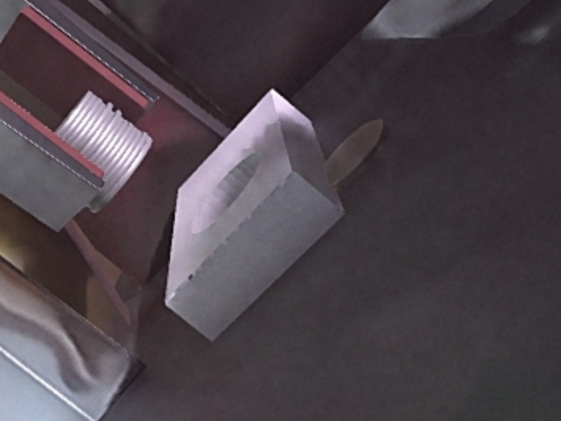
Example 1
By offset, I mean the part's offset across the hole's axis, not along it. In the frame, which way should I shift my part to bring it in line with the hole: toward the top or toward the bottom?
top
